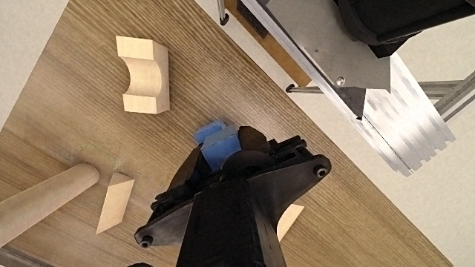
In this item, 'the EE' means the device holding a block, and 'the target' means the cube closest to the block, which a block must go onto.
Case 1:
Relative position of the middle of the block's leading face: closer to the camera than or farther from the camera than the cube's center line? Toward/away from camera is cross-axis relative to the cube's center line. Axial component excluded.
Closer
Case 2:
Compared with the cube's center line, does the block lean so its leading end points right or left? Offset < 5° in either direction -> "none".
none
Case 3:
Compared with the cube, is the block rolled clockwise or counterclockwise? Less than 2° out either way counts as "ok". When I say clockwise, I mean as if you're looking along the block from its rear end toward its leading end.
ok
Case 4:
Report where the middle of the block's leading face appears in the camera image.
(227, 143)
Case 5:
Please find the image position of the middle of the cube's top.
(213, 142)
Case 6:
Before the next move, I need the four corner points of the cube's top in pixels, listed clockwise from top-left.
(192, 135), (219, 122), (233, 149), (207, 161)
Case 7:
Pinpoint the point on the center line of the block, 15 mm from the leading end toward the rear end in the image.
(226, 150)
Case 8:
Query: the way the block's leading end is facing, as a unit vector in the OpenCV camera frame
[-0.04, -0.31, 0.95]
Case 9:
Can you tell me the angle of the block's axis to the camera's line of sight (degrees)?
22
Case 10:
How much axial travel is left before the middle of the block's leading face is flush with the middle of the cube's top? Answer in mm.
Unclear from this far: roughly 0 to 12 mm. A closer look would settle it.
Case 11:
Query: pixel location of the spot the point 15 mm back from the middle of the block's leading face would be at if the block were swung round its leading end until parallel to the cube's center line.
(226, 149)
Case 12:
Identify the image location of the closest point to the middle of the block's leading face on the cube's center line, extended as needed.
(212, 146)
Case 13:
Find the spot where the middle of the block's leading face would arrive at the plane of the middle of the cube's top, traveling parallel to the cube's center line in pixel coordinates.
(227, 140)
